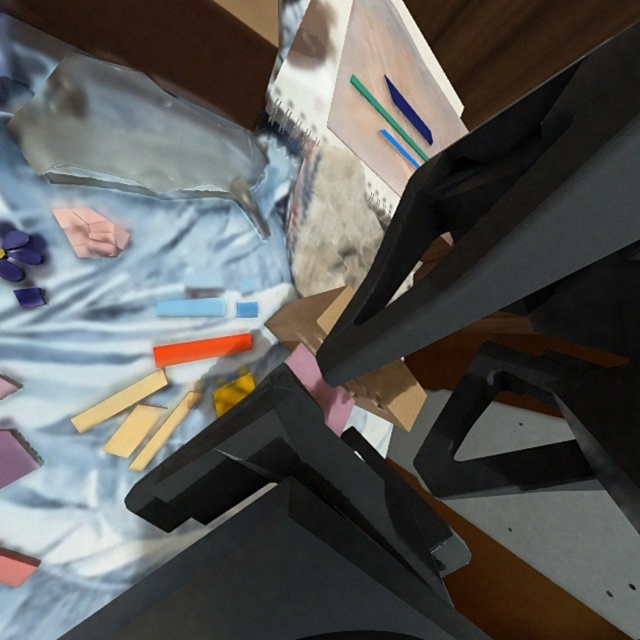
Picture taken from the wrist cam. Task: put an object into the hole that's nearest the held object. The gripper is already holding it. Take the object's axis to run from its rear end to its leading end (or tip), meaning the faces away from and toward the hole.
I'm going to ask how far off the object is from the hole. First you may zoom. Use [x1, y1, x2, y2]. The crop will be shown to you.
[260, 310, 370, 420]
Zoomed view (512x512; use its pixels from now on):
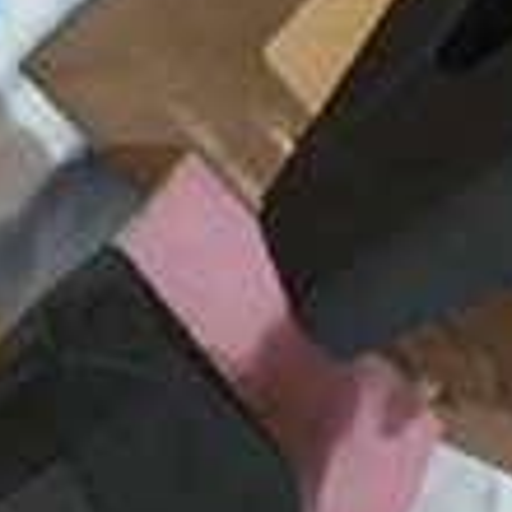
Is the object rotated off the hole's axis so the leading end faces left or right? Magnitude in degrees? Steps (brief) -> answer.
Leading end at [318, 294]
20 mm back along its center line: [260, 393]
If it were straight, that would be at [245, 391]
The difference has a component of 13.4 px right
At about 6.38 px/mm, that's 13.4 / 6.38 = 2.1 mm
Its rear end leans asin(2.1 / 20) = 6° that way, so its leading end points left
=> Left, 6 degrees
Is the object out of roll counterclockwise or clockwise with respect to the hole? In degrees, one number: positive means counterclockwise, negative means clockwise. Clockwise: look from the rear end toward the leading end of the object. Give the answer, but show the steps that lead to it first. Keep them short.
Across its leading end, its midline runs from [187, 153] to [437, 421]
Matched to the hole, that would run from [198, 150] to [424, 420]
So it's rolled about 5° counterclockwise
=> +5
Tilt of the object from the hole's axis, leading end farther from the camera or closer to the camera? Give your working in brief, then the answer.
If it were straight, the object would be seen about 77° from end-on
It's seen about 63° from end-on
Its rear end leans 77 - 63 = 14° closer to the camera, so its leading end points farther from the camera
=> Farther
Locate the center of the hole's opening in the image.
[329, 276]
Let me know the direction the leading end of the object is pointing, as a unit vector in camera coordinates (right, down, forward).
[0.48, -0.62, 0.61]
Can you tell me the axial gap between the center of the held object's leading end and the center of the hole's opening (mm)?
3.1 mm
